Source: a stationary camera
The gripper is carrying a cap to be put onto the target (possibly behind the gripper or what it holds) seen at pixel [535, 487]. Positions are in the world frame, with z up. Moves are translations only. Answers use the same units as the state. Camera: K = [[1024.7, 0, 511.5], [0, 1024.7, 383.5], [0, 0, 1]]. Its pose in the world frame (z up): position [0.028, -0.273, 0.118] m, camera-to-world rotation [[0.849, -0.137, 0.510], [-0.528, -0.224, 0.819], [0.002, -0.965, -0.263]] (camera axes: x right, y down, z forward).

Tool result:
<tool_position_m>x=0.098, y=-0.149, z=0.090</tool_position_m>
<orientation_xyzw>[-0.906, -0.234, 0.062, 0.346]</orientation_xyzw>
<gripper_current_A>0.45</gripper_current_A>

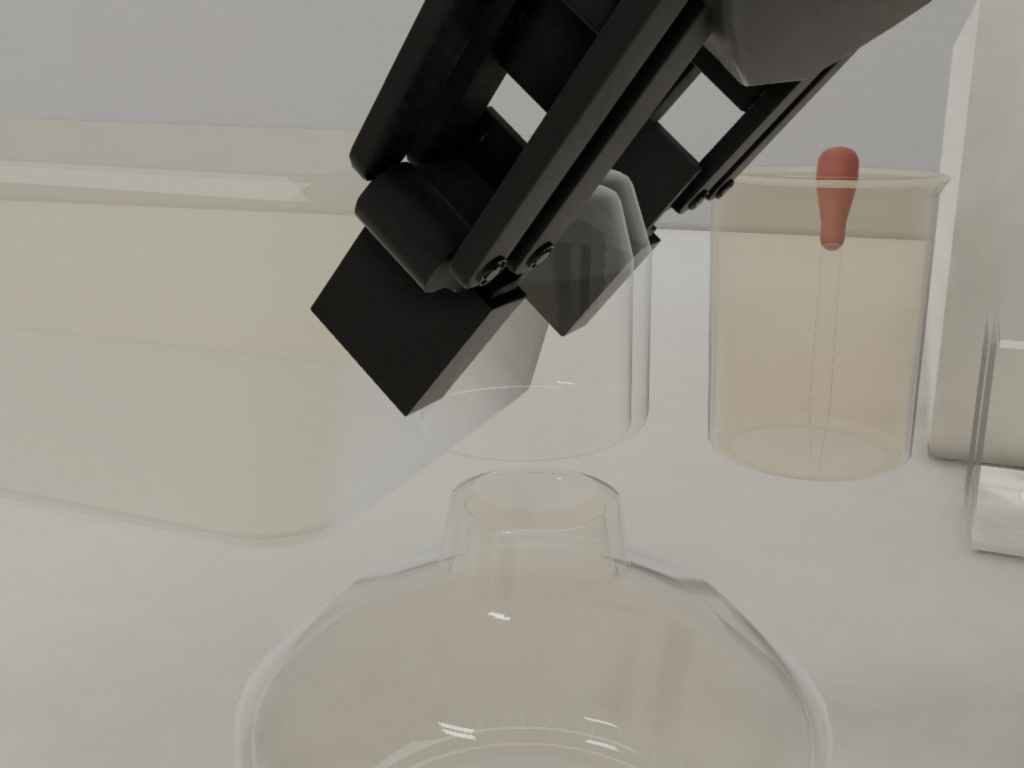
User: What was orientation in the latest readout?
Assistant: [-0.906, -0.234, 0.062, 0.346]
